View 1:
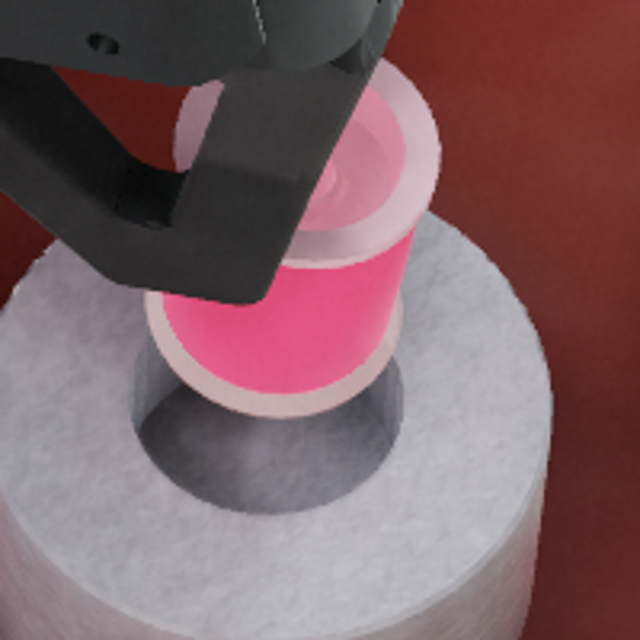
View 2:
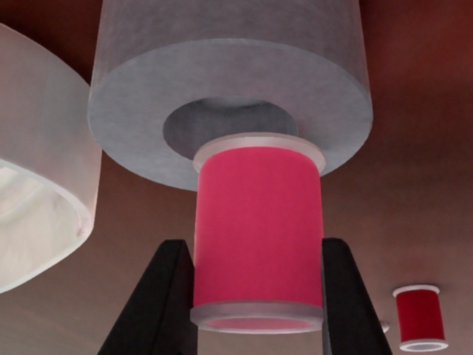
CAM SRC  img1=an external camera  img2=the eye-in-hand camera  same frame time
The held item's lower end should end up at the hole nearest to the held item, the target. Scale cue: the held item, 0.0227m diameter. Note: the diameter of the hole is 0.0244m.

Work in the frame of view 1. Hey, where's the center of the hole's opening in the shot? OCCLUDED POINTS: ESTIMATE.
[266, 397]
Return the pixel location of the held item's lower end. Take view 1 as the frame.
[272, 308]
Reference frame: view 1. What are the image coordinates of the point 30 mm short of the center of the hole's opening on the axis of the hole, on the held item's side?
[276, 207]
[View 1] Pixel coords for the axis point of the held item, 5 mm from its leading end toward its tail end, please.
[279, 279]
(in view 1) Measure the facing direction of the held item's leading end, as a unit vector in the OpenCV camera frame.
[-0.08, 0.49, 0.87]
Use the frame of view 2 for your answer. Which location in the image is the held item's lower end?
[258, 160]
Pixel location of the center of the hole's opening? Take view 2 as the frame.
[230, 134]
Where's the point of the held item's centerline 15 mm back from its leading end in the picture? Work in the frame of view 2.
[258, 245]
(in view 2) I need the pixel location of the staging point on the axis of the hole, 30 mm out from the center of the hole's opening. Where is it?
[229, 299]
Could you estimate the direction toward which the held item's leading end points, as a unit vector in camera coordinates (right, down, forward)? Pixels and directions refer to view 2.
[0.02, -0.93, 0.37]
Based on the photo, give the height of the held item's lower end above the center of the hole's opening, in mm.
6.3
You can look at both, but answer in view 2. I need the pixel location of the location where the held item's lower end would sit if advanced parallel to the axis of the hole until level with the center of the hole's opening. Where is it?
[258, 129]
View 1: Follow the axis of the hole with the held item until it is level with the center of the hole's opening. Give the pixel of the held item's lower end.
[270, 347]
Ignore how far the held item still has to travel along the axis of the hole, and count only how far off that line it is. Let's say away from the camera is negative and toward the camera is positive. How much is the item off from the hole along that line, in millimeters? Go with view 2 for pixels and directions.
+1.7 mm
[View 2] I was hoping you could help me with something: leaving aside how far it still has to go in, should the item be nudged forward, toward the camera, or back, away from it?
back
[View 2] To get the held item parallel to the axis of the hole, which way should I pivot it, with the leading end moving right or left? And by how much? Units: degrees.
1 degree left
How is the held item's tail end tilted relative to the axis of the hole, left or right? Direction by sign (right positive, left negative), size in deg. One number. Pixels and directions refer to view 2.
-1
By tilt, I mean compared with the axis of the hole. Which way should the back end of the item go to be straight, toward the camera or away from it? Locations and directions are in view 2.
Toward the camera, by 5°.
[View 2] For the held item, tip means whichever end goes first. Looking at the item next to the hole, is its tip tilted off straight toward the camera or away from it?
Its tip is tilted off toward the camera.
